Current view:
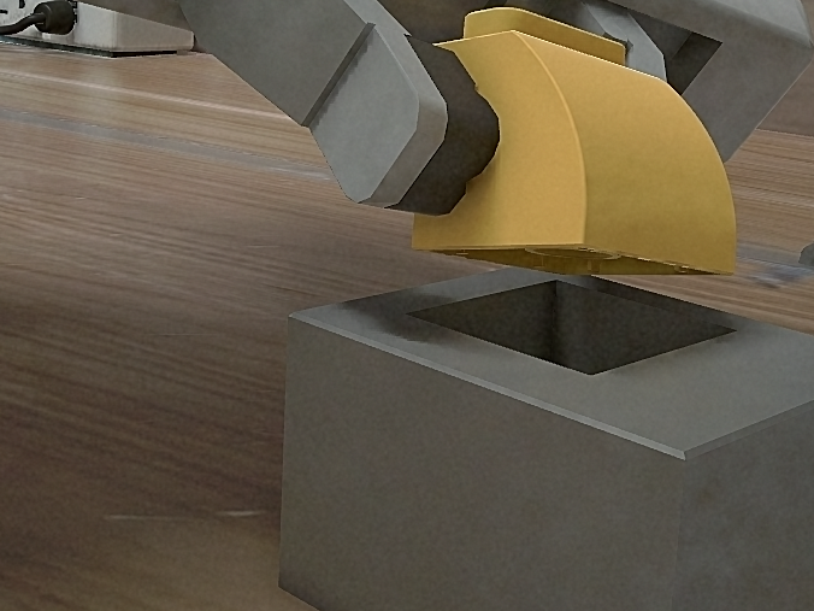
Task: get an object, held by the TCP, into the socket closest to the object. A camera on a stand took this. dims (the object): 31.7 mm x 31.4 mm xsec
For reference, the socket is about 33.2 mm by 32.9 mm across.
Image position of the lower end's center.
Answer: [572, 262]
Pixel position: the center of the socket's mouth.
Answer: [571, 322]
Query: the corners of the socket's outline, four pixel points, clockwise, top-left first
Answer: [403, 313], [556, 279], [738, 330], [590, 375]
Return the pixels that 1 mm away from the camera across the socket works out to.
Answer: 2.0
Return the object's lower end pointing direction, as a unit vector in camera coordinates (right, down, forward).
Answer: [-0.09, 0.99, -0.12]
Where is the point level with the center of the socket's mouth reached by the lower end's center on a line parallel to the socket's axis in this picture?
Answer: [567, 324]
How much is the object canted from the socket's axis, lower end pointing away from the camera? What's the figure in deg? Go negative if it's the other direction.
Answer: -19
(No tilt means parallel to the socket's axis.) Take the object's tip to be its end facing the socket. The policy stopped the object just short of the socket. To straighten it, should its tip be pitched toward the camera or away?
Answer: Its tip should be pitched away from the camera.
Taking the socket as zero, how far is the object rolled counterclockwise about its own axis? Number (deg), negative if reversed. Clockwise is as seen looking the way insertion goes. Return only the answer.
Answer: -4
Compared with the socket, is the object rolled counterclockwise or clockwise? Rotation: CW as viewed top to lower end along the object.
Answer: clockwise
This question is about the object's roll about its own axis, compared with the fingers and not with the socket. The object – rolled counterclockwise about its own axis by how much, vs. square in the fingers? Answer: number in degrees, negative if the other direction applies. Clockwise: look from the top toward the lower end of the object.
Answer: 1
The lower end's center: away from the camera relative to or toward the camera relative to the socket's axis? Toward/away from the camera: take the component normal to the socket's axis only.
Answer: toward
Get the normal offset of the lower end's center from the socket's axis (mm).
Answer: 1.7
